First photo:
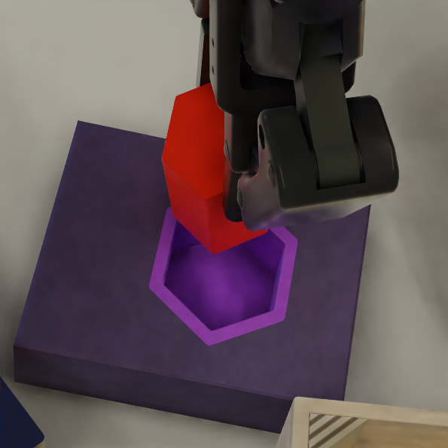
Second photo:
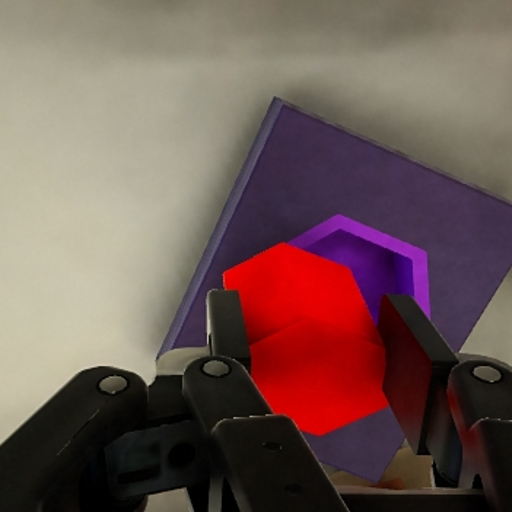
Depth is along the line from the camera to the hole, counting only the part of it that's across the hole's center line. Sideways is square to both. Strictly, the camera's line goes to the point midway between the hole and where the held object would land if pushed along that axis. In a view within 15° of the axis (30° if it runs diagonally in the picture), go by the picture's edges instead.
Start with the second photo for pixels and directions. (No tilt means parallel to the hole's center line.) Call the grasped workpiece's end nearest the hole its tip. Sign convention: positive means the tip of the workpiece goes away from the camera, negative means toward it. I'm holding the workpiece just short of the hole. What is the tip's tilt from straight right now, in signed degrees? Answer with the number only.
-10

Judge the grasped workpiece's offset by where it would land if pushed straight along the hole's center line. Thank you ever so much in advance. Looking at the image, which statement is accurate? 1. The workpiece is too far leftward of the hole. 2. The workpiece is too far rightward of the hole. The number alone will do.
1

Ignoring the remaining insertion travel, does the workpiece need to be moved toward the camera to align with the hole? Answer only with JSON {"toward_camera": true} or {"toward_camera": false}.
{"toward_camera": false}

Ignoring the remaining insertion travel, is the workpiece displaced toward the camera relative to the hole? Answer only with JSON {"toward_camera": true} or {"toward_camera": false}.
{"toward_camera": true}

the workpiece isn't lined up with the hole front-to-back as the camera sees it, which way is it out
forward, toward the camera
